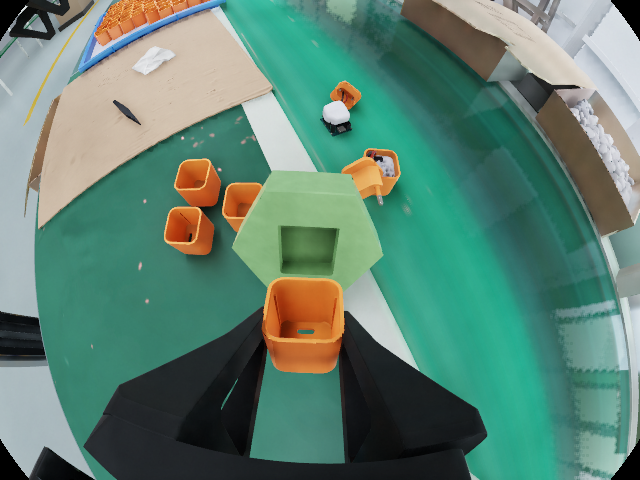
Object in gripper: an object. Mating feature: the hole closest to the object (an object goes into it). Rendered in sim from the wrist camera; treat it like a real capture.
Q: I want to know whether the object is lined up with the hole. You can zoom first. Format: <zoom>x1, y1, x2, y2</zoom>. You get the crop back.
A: <zoom>210, 200, 420, 410</zoom>
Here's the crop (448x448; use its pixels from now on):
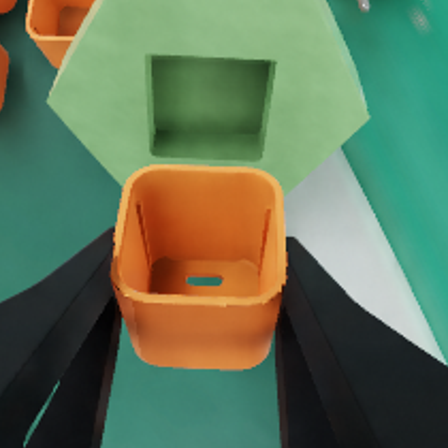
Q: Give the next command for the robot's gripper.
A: Shift the object 1.8 mm closer to the camera. Then push it straight in.
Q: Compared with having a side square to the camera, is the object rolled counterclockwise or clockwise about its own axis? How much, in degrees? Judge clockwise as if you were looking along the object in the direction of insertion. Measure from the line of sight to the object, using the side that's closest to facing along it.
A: Counterclockwise, 3°
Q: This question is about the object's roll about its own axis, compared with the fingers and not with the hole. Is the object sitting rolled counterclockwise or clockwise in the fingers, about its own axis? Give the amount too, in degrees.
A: Counterclockwise, 2°
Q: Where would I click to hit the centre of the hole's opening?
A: (207, 112)
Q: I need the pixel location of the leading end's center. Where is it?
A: (205, 214)
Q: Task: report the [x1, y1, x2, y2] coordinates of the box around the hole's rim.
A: [144, 53, 276, 161]
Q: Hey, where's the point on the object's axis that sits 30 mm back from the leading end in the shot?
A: (198, 333)
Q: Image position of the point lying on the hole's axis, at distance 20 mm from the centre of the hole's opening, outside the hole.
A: (205, 165)
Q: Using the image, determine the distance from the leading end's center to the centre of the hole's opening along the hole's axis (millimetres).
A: 33.8 mm
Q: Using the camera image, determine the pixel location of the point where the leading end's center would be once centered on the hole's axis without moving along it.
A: (203, 209)
